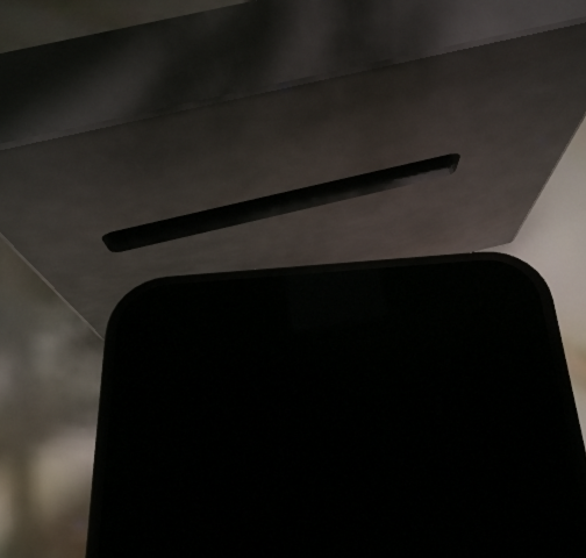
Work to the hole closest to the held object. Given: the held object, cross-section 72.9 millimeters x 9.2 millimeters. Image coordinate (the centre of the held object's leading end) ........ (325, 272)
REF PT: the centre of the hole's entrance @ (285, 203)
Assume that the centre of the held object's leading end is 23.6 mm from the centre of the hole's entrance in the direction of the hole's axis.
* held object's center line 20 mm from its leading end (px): (331, 382)
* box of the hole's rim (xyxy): [98, 151, 462, 254]
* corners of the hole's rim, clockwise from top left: (98, 234), (462, 151), (454, 174), (111, 254)
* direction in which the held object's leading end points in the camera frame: [-0.05, -0.88, 0.48]
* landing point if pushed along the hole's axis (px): (292, 154)
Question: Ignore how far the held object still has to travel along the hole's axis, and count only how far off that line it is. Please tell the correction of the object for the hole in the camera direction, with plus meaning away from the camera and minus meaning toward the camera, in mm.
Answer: +19 mm
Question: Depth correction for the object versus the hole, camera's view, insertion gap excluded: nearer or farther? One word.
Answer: farther
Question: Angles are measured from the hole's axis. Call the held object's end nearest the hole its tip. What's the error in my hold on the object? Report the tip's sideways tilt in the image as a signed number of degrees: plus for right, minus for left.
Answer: 11°
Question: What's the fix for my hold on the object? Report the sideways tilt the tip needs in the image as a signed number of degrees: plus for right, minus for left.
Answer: -11°
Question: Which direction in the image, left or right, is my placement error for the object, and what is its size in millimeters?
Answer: Right, 4 mm
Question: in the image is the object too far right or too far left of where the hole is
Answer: too far right
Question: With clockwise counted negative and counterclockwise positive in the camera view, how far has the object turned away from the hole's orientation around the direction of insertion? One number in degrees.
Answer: +2°
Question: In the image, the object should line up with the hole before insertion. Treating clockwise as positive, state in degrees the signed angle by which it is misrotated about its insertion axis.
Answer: -2°
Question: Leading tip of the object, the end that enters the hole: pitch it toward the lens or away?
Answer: Toward the lens
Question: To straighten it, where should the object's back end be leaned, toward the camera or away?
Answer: It should be leaned away from the camera.
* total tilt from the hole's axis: 14 degrees
